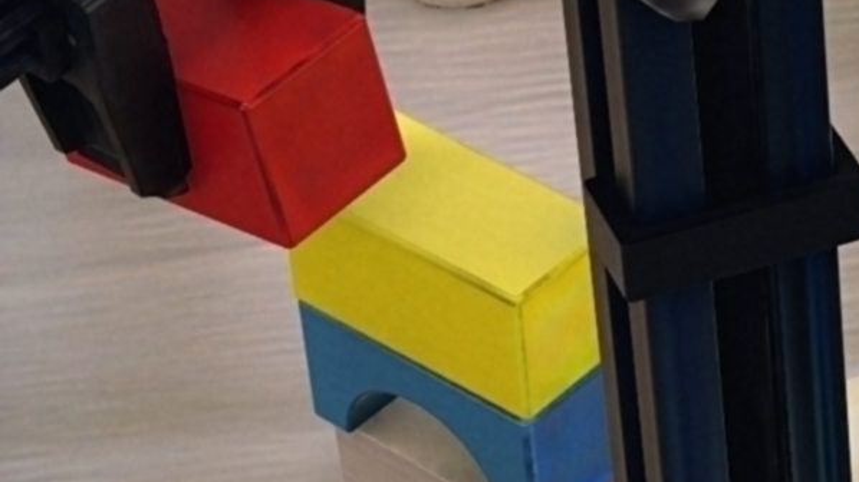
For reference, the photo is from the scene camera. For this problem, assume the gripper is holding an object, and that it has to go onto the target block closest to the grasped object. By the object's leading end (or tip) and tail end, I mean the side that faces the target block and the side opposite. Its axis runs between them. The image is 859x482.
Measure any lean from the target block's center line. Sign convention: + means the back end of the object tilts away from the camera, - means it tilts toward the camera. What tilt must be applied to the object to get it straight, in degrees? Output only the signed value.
-5

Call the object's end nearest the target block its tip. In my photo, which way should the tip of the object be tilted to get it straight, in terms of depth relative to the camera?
Away from the camera

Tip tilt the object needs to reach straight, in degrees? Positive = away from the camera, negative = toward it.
+5°

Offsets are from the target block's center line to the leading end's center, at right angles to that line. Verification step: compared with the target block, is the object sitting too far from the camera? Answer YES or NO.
NO

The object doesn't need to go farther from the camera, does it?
Yes, it does.

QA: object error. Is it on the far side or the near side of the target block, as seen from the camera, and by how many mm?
Near side, 11.2 mm

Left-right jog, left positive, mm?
-37.1 mm

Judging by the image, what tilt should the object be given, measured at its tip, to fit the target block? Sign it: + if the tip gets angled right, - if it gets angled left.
-8°

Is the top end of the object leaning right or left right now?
Left

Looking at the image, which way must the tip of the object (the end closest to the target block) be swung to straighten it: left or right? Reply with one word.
left
